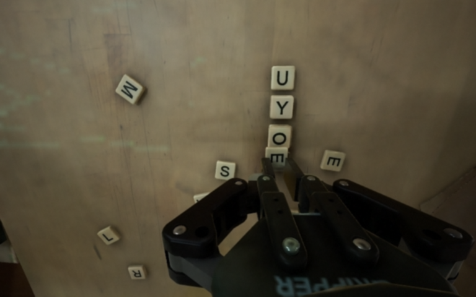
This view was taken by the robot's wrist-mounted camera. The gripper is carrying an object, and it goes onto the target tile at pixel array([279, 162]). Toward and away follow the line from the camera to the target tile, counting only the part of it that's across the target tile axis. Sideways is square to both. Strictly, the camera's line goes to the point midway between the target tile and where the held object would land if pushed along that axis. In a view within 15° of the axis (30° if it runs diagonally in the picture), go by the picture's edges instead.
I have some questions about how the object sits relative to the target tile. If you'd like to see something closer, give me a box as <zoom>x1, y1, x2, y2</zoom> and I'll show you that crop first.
<zoom>230, 90, 330, 190</zoom>
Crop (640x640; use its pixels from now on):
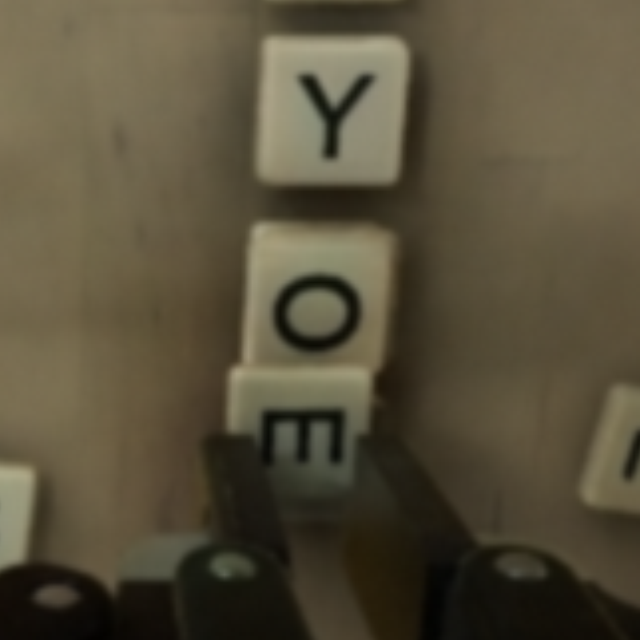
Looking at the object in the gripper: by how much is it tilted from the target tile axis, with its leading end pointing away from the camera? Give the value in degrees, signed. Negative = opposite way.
0
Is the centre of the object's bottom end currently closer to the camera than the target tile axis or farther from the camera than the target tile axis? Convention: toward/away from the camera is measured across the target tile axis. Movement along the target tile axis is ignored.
closer
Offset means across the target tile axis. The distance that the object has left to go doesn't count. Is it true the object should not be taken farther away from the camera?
No
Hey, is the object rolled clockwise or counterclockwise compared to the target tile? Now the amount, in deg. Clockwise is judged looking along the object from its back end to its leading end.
1° counterclockwise
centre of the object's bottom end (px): [295, 426]
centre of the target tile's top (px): [319, 465]
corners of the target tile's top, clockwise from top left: [257, 403], [391, 404], [380, 525], [250, 523]
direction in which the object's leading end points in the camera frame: [0.00, -0.29, 0.96]
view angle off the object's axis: 22°
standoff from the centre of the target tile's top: 5 mm
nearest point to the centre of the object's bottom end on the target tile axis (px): [326, 479]
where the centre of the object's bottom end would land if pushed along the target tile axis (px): [289, 413]
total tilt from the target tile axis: 2°
